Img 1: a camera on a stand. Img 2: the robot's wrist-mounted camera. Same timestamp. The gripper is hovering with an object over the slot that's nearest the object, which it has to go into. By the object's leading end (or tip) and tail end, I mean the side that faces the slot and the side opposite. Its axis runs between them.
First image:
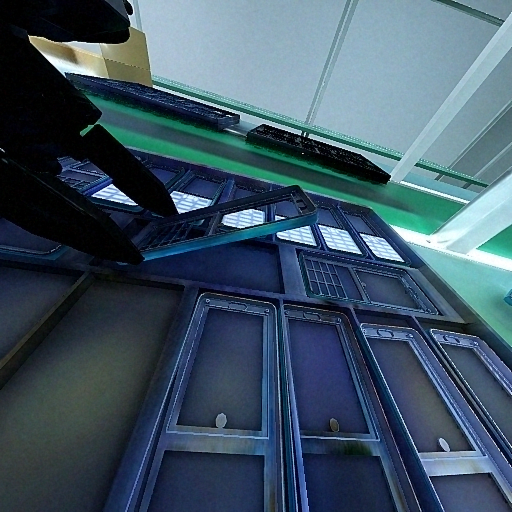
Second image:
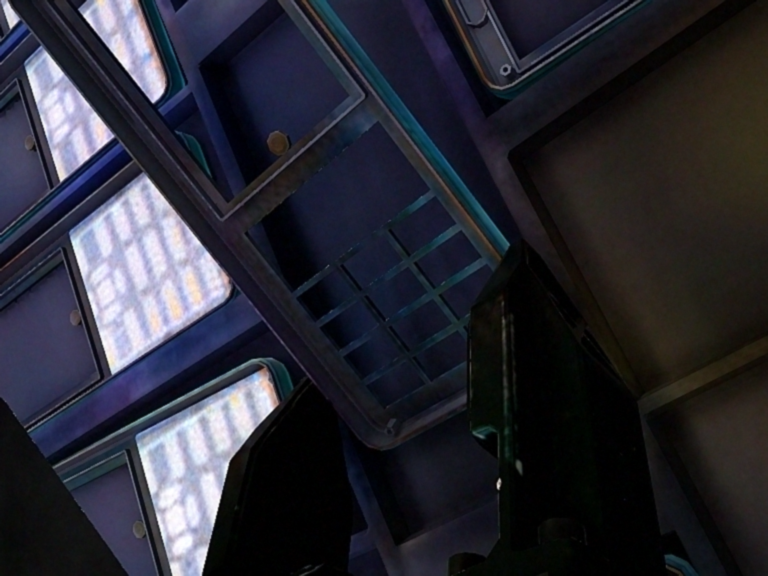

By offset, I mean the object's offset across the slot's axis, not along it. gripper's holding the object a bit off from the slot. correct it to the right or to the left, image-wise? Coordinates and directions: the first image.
to the left
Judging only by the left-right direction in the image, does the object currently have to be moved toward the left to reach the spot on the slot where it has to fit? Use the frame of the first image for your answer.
Yes
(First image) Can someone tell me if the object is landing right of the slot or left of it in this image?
It's landing right of it.
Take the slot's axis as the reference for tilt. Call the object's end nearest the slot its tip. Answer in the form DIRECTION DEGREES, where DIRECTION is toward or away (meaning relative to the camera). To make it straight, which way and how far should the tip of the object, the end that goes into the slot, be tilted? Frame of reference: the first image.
away 12
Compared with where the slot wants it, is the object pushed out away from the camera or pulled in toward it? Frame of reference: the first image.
Pulled in
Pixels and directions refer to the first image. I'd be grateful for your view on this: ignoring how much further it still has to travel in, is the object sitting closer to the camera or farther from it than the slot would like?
closer
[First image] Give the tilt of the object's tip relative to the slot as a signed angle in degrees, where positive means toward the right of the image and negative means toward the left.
+25°
